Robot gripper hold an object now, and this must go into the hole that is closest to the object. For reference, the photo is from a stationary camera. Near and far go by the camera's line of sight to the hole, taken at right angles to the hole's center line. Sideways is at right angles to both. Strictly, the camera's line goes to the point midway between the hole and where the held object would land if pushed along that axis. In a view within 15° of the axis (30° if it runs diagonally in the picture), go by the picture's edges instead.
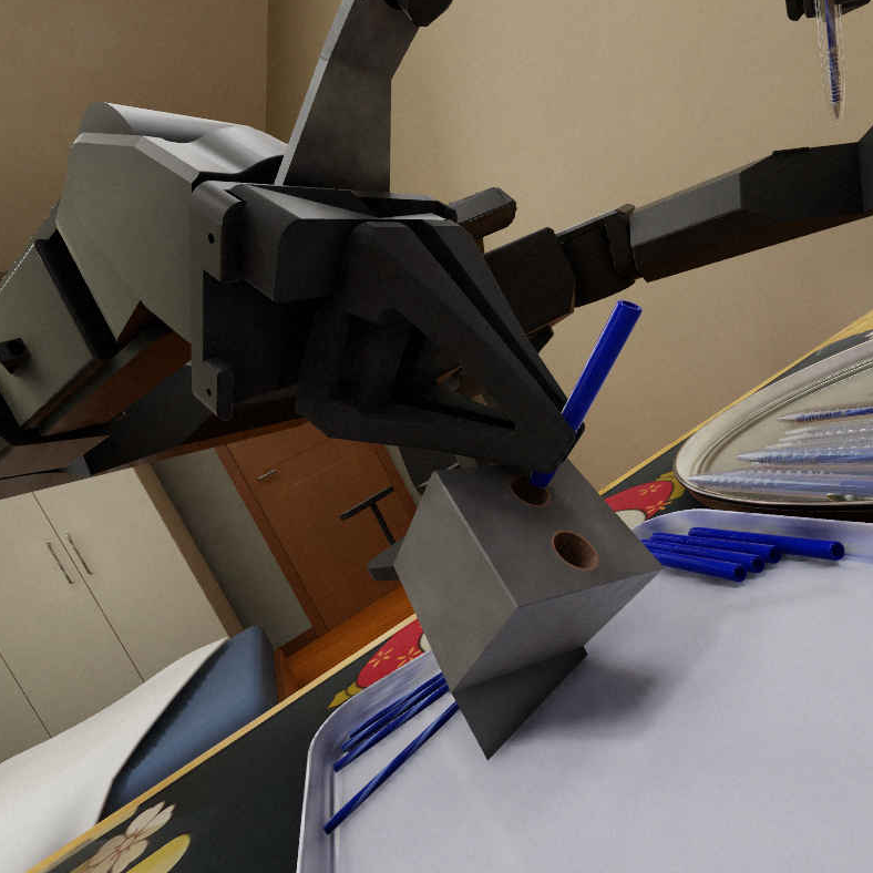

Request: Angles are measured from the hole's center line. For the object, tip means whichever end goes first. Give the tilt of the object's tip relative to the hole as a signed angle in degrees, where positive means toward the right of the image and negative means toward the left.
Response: +4°

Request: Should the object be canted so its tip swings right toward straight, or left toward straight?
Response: Left

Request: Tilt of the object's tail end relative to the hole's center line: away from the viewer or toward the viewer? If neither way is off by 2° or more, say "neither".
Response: neither

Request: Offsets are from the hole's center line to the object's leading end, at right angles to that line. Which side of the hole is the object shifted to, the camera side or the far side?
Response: The far side, 4.4 mm.

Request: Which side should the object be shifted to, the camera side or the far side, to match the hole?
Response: The camera side, 4.4 mm.

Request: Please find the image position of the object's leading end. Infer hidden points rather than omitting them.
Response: (537, 483)

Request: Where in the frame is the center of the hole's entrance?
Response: (529, 490)

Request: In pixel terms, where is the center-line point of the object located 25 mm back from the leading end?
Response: (572, 415)

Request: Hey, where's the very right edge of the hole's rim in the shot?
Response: (547, 501)

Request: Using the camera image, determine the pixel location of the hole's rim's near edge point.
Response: (523, 500)

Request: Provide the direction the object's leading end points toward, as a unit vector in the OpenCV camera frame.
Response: [-0.23, 0.76, 0.61]

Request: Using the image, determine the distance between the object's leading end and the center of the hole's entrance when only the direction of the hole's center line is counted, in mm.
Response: 0.6

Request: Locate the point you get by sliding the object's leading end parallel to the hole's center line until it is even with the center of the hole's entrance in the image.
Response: (536, 484)

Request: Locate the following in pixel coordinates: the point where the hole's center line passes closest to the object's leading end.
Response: (530, 488)

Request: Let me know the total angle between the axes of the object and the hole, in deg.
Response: 4
